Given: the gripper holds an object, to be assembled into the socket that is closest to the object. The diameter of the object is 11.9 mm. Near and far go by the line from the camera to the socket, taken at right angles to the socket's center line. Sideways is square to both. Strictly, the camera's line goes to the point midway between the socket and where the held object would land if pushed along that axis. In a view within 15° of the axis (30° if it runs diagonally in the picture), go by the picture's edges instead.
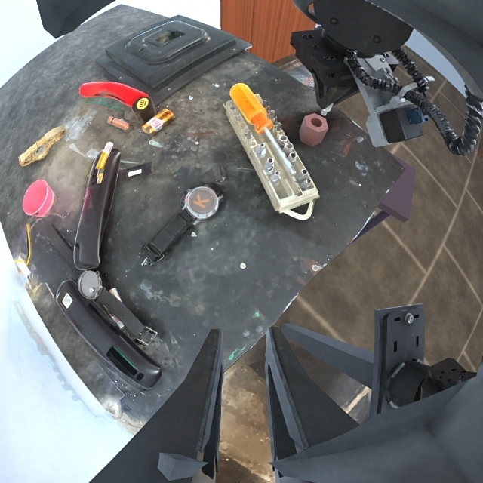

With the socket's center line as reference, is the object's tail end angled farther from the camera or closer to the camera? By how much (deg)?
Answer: Unclear from this view: somewhere between 19.0° closer and 22.0° farther. A closer look or another angle would help.
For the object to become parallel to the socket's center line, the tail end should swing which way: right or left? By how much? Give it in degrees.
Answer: Can't tell exactly from this view: somewhere between 23.0° left and 6.0° right. A closer look or another angle would help.
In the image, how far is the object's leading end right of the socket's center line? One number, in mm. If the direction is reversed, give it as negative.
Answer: 4.0
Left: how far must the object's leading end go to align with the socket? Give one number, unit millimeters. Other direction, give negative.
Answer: 4.0
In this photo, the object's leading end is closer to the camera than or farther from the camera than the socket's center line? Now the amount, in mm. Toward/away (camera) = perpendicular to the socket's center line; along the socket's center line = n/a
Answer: Closer, 4.4 mm
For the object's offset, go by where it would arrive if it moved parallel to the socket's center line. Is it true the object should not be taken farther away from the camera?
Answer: No
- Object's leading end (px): (323, 113)
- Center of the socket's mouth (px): (316, 122)
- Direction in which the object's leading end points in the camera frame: [-0.02, 0.22, 0.98]
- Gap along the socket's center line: 25.4 mm
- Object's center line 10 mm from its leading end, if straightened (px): (325, 109)
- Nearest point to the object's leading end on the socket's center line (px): (321, 110)
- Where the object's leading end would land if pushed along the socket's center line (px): (318, 125)
